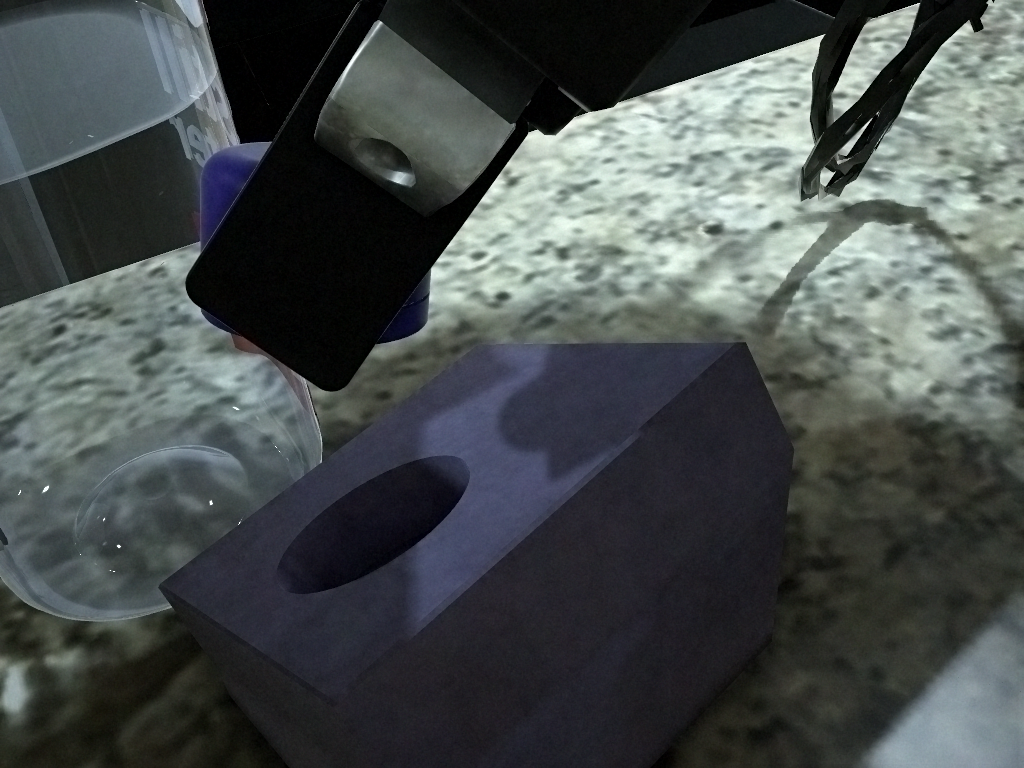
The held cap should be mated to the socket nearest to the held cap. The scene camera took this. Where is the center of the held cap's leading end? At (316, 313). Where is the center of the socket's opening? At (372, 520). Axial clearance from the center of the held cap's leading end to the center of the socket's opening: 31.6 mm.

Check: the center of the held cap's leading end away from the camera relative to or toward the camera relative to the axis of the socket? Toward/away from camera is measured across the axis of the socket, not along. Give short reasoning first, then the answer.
Leading end at (316, 313), socket at (372, 520)
Gap along the axis ≈ 31.6 mm
Pushed straight in, it lands at (431, 504)
Its miss has a component of 17.9 px toward the camera
Scale that way ≈ 2.6 px/mm
Offset = 17.9 / 2.6 = 6.9 mm
Answer: toward
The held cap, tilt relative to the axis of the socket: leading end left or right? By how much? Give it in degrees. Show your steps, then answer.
Leading end at (316, 313)
10 mm back along its center line: (318, 238)
If it were straight, that would be at (276, 247)
The difference has a component of 40.3 px right
At about 7.83 px/mm, that's 40.3 / 7.83 = 5.1 mm
Its rear end leans asin(5.1 / 10) = 31° that way, so its leading end points left
Answer: 31° left
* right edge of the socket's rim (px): (466, 462)
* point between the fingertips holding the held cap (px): (293, 289)
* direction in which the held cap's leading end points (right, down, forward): [-0.09, 0.94, 0.33]
